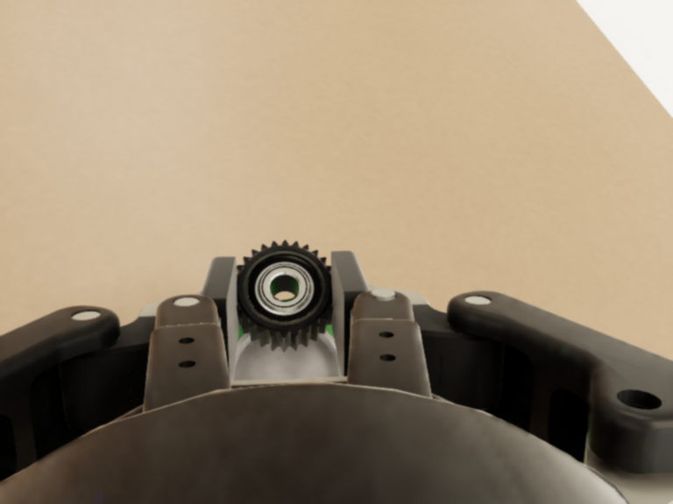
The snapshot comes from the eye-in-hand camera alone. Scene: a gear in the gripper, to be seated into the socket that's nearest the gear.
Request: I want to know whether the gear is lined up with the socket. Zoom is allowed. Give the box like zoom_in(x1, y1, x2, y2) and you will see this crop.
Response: zoom_in(110, 134, 480, 504)
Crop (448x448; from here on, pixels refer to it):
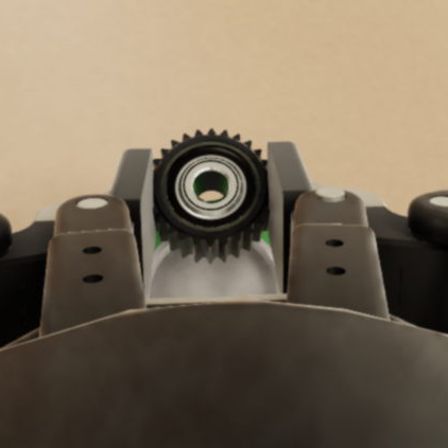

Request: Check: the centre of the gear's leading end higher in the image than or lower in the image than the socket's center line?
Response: higher

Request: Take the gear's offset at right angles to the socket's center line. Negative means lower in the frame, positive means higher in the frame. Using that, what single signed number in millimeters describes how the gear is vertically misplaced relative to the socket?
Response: +17.6 mm

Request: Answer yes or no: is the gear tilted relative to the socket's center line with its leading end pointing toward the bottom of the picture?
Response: yes

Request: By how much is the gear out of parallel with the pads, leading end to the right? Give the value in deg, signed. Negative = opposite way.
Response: 0.2
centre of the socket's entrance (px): x=213, y=290
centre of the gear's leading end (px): x=211, y=206
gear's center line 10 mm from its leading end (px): x=210, y=188
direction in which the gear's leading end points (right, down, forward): [-0.06, 0.46, 0.89]

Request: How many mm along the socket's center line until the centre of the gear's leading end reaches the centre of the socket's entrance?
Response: Unclear from nearly end-on: probably 2 to 23 mm. A look from the side would settle it.
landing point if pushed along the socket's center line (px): x=210, y=217
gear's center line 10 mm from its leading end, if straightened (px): x=211, y=193
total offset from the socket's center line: 17.7 mm
